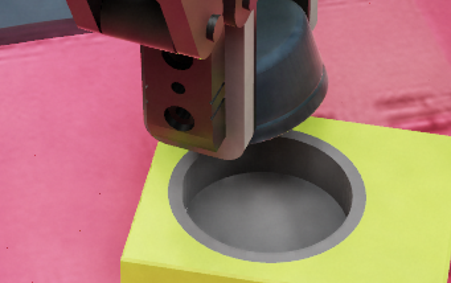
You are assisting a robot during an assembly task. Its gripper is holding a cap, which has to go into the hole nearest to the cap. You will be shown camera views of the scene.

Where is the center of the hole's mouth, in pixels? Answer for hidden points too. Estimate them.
(267, 192)

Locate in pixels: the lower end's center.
(256, 100)

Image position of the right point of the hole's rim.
(352, 196)

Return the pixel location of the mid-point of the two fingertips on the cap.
(232, 61)

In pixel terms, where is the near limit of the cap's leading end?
(252, 145)

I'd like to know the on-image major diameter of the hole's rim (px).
171 px

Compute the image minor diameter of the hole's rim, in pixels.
116 px

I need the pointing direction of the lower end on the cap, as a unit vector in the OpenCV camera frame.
[0.28, 0.79, 0.55]

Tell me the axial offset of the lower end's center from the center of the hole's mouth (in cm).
1.03 cm

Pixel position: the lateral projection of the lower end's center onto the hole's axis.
(269, 155)

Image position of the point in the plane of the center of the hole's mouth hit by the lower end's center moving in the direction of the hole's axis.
(255, 136)

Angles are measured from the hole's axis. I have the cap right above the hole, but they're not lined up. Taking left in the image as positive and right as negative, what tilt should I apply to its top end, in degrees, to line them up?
-18.2°

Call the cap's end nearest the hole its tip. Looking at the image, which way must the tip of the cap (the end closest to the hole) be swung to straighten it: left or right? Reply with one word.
left

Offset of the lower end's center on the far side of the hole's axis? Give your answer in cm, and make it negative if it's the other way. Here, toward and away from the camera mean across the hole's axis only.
1.72

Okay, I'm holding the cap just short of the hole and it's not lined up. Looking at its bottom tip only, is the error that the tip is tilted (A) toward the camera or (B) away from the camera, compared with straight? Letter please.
A

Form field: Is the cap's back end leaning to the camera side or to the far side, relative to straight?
The back end leans 5.4° to the far side.
